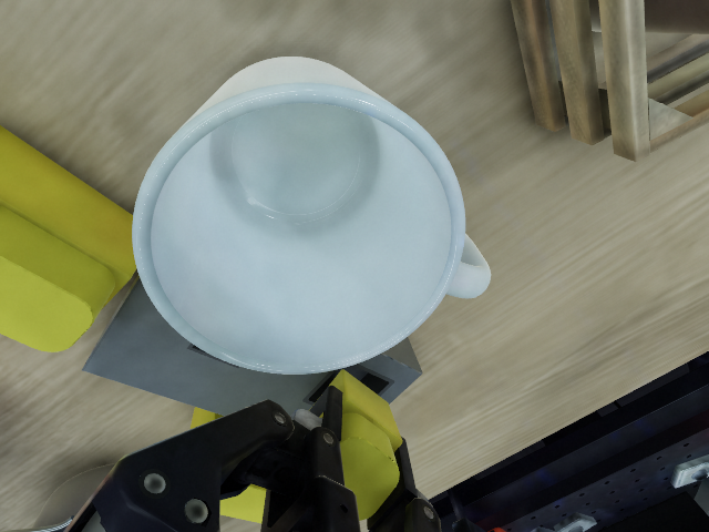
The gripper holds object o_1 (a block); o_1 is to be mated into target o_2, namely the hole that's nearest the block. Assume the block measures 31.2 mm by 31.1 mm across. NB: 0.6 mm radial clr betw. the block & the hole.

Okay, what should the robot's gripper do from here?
Swing the block's rear end 28° away from the camera, pivoting on its leading end. Turn it 3° counterclockwise, as seen from its rear end. Move the block 2.8 mm right and 1.4 mm away from the camera. Then guide it straight in.
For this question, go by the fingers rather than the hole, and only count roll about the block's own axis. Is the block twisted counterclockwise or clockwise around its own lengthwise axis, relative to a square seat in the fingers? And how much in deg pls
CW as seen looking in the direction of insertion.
0°
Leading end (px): [347, 409]
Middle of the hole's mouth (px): [349, 391]
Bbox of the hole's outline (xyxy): [307, 361, 390, 417]
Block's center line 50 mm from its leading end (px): [354, 466]
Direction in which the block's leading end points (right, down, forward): [-0.08, -0.07, 0.99]
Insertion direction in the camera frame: [-0.17, -0.52, 0.83]
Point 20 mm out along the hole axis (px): [355, 422]
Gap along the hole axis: 12.4 mm
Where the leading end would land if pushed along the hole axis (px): [343, 390]
